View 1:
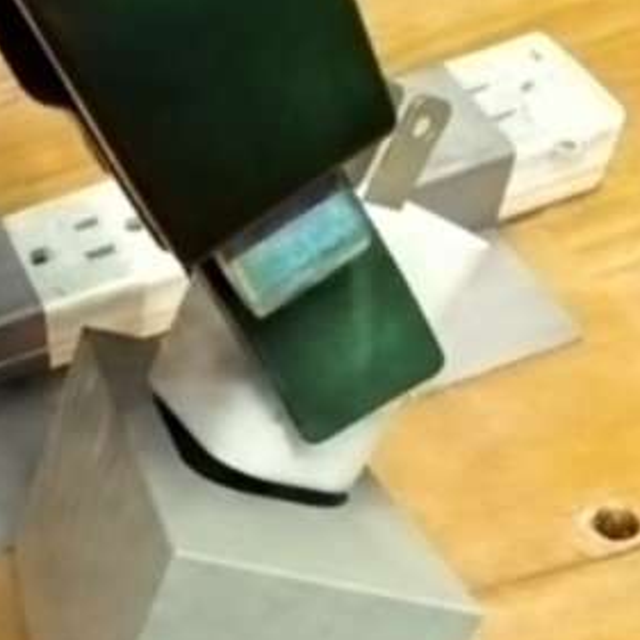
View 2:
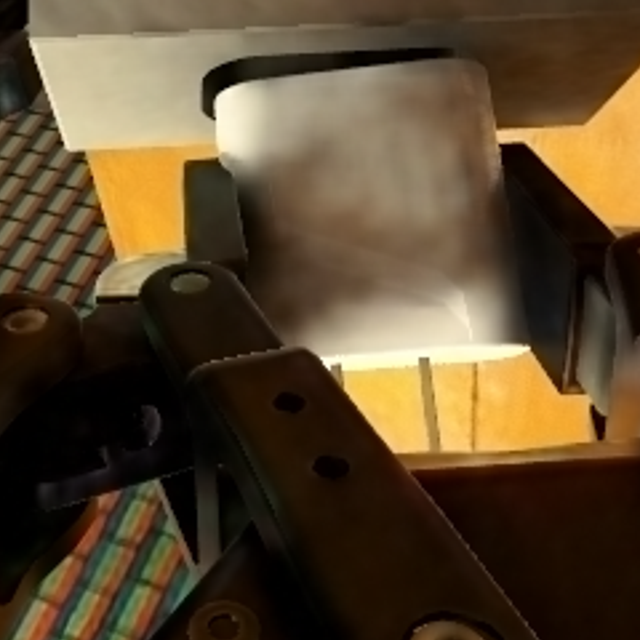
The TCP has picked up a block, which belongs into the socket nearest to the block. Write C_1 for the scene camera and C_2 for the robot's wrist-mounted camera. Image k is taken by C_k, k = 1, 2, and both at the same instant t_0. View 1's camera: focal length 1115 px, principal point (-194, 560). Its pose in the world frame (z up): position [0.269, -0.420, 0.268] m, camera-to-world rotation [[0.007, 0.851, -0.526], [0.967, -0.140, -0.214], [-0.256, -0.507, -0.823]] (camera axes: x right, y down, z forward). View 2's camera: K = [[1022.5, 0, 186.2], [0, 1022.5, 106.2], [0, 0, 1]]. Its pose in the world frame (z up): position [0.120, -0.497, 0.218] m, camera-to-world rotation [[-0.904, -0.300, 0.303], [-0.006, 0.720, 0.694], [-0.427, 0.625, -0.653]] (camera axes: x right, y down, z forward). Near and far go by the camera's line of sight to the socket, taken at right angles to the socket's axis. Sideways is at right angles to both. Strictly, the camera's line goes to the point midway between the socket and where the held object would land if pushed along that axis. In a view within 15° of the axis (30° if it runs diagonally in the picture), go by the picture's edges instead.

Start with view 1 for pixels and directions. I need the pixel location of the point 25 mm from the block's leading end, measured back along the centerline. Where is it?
(310, 294)
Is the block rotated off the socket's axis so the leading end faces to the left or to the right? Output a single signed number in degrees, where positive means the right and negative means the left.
-3
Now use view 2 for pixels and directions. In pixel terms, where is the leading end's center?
(348, 96)
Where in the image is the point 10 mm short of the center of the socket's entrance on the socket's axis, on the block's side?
(341, 147)
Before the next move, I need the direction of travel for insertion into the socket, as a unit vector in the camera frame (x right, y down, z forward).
[-0.05, -0.92, 0.39]
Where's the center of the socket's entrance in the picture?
(334, 89)
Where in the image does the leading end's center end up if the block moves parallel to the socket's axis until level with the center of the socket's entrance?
(347, 88)
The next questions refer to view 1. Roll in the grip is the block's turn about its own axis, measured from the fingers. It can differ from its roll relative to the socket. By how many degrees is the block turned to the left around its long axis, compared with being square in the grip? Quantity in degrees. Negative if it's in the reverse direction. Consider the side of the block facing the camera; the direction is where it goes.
-11
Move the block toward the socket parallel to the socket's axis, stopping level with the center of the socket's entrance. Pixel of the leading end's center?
(240, 436)
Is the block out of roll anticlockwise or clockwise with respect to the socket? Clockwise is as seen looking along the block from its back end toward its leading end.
anticlockwise
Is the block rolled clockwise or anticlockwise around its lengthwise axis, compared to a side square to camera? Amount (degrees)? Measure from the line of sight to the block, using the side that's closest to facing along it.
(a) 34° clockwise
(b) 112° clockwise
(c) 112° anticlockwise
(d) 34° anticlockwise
d
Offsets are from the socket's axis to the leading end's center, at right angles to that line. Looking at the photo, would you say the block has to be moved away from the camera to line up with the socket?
No
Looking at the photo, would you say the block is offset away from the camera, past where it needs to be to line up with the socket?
Yes
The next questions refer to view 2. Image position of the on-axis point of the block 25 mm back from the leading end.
(366, 251)
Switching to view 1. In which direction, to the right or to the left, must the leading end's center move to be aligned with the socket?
right
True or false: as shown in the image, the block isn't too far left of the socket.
False
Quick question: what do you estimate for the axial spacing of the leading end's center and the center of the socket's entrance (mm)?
1.5
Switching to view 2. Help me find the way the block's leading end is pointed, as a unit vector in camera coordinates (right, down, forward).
[-0.06, -0.95, 0.32]
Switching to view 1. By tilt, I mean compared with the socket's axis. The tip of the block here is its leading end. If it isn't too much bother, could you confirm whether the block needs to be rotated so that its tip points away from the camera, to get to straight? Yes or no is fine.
Yes
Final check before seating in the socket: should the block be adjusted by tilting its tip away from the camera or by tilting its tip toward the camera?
It should be adjusted by tilting its tip 2° away from the camera.
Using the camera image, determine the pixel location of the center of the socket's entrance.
(243, 442)
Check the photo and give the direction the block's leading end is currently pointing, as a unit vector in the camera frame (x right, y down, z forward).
[-0.24, 0.83, 0.51]
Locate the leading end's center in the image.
(243, 429)
